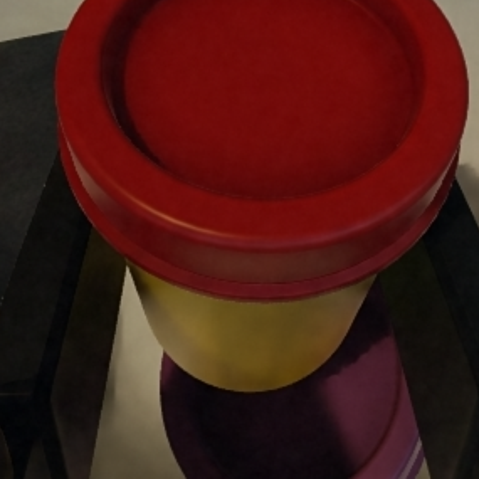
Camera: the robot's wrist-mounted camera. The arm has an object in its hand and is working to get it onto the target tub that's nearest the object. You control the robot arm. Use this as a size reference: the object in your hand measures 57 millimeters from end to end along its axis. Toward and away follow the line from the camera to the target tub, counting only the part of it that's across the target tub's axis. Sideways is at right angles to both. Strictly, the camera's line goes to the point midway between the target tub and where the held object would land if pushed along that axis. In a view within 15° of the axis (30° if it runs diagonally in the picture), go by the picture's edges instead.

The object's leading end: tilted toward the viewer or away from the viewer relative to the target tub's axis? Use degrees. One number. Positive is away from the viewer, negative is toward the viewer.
8

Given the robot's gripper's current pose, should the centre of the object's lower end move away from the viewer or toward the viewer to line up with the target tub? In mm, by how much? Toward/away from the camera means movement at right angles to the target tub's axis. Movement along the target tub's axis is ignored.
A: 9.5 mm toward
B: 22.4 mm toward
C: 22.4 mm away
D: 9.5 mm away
A

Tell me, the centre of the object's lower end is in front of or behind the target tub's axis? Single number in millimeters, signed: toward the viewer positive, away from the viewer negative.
-9.5

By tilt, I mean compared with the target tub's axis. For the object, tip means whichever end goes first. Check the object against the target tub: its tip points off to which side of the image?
Left

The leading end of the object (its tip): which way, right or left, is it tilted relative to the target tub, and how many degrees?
Left, 12°

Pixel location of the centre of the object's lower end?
(250, 269)

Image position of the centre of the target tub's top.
(288, 358)

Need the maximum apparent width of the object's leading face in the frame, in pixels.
223 px

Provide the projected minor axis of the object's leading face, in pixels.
216 px

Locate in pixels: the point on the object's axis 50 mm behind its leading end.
(262, 87)

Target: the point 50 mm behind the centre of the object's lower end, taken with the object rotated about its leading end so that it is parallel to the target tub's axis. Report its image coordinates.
(154, 86)

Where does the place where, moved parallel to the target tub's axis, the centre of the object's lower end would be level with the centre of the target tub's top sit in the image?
(269, 305)
